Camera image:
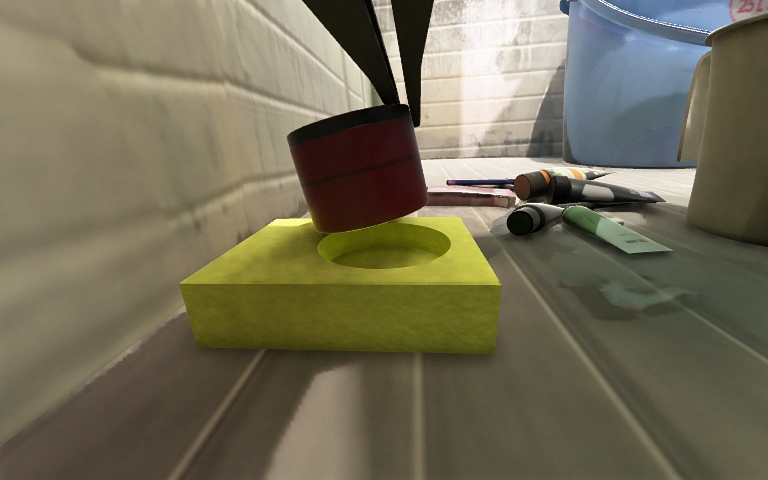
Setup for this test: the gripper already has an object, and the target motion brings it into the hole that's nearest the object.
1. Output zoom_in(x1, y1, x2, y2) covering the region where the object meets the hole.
zoom_in(250, 80, 540, 370)
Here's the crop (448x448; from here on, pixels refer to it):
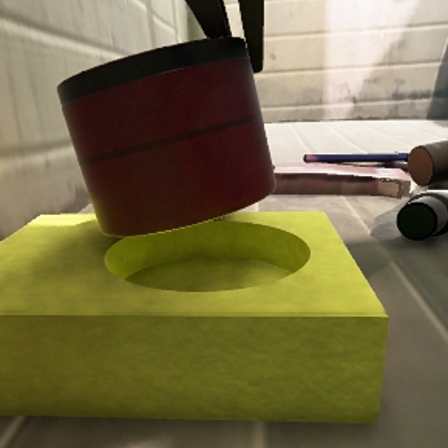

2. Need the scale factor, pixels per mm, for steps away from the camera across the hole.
1.0

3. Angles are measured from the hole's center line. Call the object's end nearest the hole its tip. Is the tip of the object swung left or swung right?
It's swung right.

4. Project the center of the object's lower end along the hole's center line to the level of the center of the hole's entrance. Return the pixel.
[190, 232]

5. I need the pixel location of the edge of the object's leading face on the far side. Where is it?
[190, 194]

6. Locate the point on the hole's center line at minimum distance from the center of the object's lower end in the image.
[206, 222]

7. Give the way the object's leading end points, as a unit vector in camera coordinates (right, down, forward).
[0.24, 0.94, 0.26]

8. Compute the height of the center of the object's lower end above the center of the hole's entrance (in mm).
9.4

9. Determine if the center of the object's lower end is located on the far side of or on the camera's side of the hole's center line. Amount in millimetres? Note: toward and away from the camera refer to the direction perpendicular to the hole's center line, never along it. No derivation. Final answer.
19.4 mm to the far side

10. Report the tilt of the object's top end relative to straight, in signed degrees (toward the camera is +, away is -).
-4.4°

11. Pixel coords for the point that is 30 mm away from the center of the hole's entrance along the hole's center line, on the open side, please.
[203, 159]

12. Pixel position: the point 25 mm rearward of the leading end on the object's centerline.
[171, 140]

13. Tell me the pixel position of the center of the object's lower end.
[189, 208]

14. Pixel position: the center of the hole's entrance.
[207, 249]
